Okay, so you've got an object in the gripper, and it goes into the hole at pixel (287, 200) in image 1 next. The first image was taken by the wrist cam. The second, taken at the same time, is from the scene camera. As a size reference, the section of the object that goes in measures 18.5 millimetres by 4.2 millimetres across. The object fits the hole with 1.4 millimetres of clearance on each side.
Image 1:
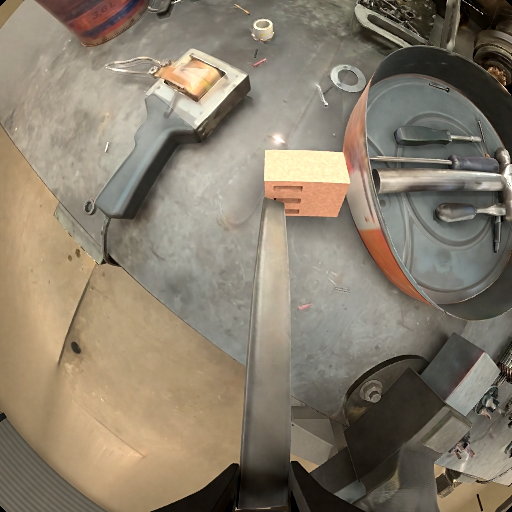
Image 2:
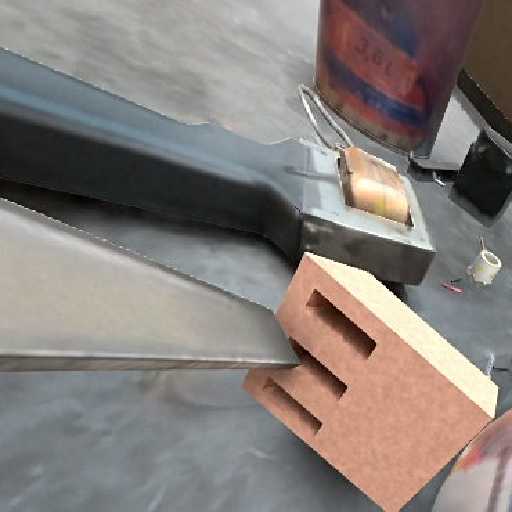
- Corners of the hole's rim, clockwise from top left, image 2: [289, 335], [348, 386], [336, 404], [280, 354]
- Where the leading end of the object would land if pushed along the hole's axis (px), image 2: [287, 339]
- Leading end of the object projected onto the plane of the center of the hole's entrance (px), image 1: [273, 199]
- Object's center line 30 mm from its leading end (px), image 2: [154, 313]
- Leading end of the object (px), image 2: [280, 339]
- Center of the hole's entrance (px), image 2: [313, 370]

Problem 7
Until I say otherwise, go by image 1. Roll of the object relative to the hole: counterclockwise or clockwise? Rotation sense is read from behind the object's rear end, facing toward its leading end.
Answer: Clockwise

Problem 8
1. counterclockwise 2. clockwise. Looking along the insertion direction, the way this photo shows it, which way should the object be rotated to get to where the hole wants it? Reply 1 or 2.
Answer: 1
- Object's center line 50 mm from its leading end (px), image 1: [272, 251]
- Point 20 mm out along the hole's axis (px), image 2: [249, 387]

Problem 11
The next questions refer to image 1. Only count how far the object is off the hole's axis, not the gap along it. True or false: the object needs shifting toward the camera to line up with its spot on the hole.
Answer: False

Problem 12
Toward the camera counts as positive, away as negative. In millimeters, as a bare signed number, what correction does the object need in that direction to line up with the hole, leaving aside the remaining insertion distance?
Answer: -2

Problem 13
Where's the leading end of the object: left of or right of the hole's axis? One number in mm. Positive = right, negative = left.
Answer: -11

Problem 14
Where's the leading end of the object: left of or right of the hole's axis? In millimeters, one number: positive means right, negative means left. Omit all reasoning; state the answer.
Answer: -11
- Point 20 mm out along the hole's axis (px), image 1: [287, 222]

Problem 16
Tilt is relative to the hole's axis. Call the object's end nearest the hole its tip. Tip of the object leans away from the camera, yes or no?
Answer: Yes

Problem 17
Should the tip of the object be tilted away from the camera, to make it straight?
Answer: No
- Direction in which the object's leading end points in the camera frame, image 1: [0.06, -0.78, 0.62]
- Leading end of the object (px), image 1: [273, 201]

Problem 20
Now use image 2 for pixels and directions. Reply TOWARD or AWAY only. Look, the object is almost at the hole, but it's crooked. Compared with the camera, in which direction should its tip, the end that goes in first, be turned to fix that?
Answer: TOWARD

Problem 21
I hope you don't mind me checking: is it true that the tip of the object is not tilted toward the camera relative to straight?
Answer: Yes

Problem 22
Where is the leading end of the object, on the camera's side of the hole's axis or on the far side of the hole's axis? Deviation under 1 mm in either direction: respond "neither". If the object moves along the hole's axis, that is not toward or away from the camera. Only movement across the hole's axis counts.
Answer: Far side

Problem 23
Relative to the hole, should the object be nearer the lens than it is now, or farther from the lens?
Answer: Nearer
